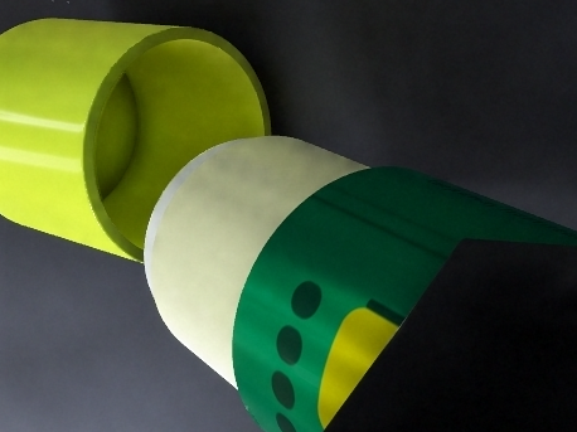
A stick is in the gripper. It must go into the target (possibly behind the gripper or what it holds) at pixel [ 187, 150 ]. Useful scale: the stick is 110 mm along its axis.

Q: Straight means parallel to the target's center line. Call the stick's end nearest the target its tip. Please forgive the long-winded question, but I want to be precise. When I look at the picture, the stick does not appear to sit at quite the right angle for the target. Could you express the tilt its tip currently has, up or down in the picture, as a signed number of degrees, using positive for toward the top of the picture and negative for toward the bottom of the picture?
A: +8°

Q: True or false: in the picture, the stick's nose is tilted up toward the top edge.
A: True

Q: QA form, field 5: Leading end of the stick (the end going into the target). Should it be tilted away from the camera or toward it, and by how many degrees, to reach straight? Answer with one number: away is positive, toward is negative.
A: -12°

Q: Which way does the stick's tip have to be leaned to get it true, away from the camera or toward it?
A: Toward

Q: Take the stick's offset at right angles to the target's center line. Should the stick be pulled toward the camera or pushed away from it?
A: pushed
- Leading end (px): (240, 238)
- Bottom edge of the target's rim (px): (162, 256)
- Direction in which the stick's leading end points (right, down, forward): [-0.62, -0.29, 0.73]
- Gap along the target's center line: 13 mm
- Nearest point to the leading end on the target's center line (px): (262, 164)
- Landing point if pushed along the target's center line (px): (166, 219)
